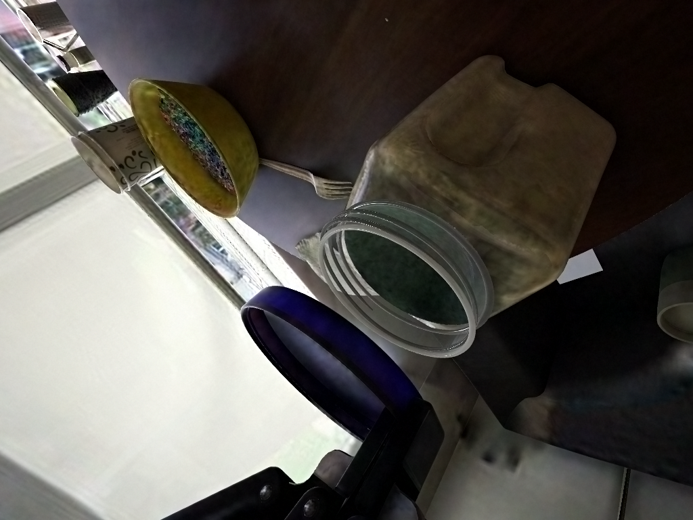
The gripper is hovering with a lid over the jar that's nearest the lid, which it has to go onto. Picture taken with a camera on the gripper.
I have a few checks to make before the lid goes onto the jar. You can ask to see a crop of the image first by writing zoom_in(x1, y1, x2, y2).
zoom_in(130, 80, 520, 470)
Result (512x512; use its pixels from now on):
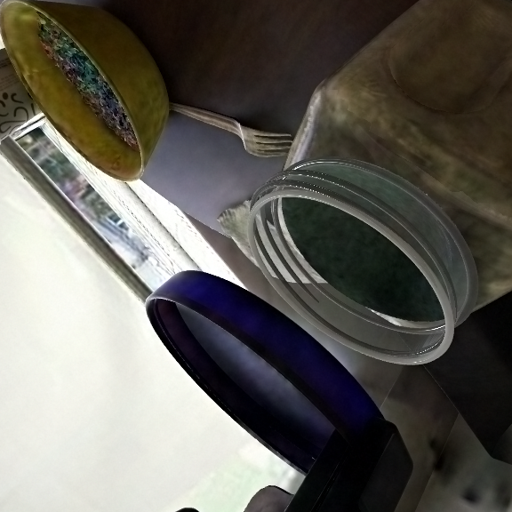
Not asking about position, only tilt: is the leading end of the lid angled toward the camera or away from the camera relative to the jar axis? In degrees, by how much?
0.3° away
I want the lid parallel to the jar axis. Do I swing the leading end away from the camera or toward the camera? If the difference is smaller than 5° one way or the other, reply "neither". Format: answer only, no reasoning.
neither
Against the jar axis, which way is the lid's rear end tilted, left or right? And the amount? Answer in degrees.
1.0° left
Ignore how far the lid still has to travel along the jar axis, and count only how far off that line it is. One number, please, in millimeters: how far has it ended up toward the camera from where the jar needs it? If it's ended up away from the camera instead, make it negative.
-19 mm
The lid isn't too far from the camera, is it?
Yes, it is.
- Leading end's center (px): (272, 371)
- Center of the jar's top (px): (336, 286)
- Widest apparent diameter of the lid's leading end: 290 px
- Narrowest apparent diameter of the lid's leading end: 86 px
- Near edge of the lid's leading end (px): (305, 328)
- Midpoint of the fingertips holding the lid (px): (382, 433)
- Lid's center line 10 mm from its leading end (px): (255, 394)
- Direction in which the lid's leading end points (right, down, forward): [0.60, -0.63, 0.50]
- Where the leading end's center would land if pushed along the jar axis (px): (322, 305)
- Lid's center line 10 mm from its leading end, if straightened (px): (255, 394)
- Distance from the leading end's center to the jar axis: 19 mm
